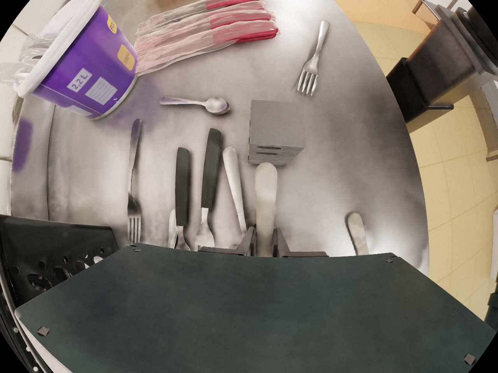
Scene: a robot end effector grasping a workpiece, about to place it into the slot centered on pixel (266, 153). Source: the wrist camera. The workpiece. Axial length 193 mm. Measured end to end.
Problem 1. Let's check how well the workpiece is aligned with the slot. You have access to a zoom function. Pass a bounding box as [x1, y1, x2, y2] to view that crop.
[200, 130, 340, 270]
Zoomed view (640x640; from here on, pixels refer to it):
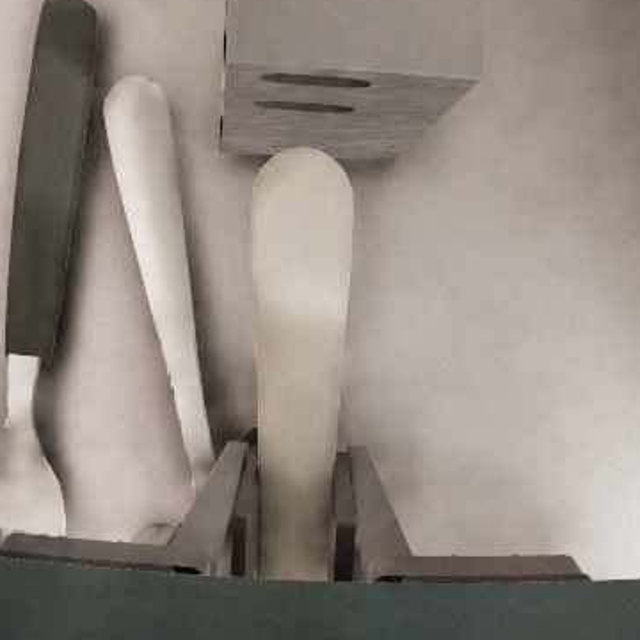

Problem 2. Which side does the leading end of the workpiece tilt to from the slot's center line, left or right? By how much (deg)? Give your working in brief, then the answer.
Leading end at (303,147)
50 mm back along its center line: (297,411)
If it were straight, that would be at (294,412)
The difference has a component of 3.7 px right
At about 5.33 px/mm, that's 3.7 / 5.33 = 0.7 mm
Its rear end leans asin(0.7 / 50) = 1° that way, so its leading end points left
Answer: left, 1°

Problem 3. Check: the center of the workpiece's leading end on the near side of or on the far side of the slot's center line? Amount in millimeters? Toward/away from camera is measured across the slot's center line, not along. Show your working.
Leading end at (303,147), slot at (304,107)
Gap along the axis ≈ 9.7 mm
Pushed straight in, it lands at (304,97)
Its miss has a component of 9.1 px to the near side
Scale that way ≈ 1.31 px/mm
Offset = 9.1 / 1.31 = 6.9 mm
Answer: near side, 6.9 mm

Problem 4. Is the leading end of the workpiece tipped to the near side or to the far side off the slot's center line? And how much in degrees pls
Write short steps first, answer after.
If it were straight, the workpiece would be seen about 78° from end-on
It's seen about 81° from end-on
Its rear end leans 81 - 78 = 3° to the far side, so its leading end points to the near side
Answer: near side, 3°

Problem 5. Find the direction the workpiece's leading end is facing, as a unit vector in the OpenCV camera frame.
[0.02, -1.00, 0.03]

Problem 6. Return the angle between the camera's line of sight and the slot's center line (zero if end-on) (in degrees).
75°
